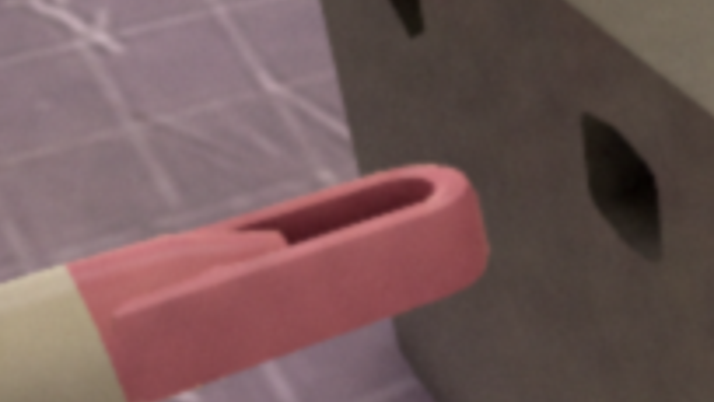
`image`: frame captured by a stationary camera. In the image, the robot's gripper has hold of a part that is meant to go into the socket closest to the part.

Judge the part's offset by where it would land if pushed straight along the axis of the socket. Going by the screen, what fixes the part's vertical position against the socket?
Bring it lower
